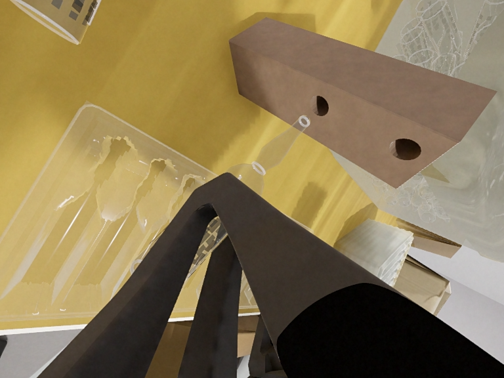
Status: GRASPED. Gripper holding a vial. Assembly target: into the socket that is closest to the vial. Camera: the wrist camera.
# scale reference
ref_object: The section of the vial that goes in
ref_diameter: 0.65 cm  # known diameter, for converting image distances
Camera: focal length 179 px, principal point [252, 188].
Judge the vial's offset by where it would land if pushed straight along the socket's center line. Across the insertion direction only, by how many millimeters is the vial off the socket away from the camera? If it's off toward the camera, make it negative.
+3.9 mm
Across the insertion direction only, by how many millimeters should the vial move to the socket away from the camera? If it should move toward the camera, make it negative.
-3.9 mm
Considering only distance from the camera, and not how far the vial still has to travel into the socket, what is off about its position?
It is too far from the camera
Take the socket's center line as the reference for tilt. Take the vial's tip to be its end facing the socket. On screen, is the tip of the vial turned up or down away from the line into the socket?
up
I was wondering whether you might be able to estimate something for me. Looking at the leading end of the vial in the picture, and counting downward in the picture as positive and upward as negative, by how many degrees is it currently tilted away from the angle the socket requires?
-4°
